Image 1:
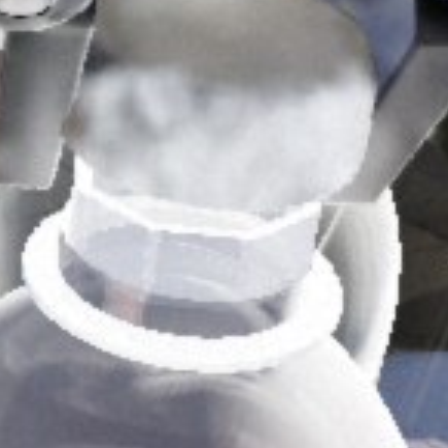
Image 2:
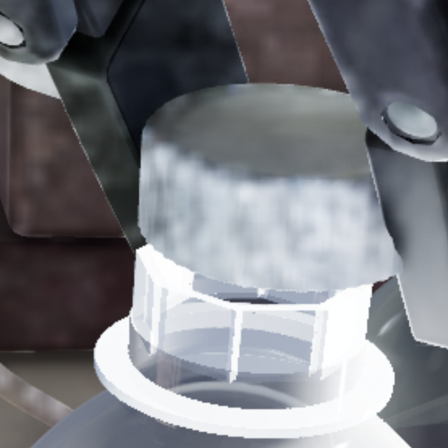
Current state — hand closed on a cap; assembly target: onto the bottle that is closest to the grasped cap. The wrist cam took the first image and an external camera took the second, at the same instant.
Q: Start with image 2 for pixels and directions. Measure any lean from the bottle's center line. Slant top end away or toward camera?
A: away
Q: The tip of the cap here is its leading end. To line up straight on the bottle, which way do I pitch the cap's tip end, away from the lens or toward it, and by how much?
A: Toward the lens, 3°
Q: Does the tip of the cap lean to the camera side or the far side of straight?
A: It leans to the far side, by 3°.
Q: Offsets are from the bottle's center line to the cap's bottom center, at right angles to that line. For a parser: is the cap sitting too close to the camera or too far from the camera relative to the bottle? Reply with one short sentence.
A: It is too far from the camera.
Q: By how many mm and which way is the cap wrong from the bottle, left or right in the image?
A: 2.6 mm right
